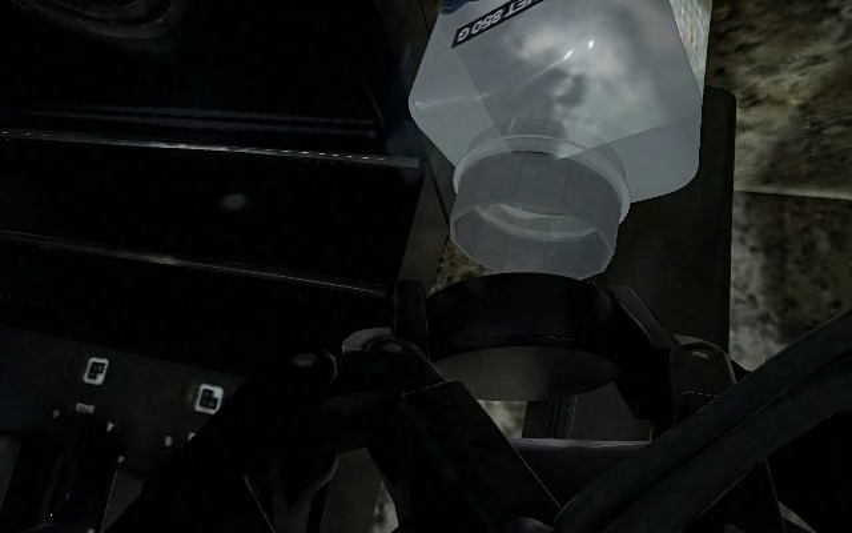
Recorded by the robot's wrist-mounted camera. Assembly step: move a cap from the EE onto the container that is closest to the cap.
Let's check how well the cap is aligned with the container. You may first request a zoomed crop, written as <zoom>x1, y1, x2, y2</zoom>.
<zoom>320, 120, 640, 440</zoom>
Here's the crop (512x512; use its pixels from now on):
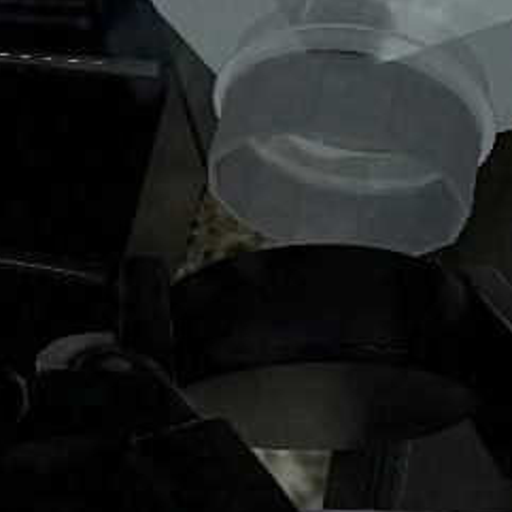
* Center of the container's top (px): (332, 202)
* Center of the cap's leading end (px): (309, 310)
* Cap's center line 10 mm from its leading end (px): (312, 363)
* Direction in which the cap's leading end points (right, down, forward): [0.02, -0.89, 0.46]
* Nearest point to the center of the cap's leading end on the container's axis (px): (312, 304)
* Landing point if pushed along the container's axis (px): (330, 209)
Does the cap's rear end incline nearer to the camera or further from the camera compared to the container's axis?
Nearer
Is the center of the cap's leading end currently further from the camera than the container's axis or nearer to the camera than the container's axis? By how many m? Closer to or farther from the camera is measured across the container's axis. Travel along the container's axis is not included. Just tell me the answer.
Further, 0.0031 m
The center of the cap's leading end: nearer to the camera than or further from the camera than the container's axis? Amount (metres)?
Further, 0.0031 m
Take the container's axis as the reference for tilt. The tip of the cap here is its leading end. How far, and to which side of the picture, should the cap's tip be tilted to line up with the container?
14° to the right
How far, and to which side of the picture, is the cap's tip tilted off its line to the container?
14° to the left
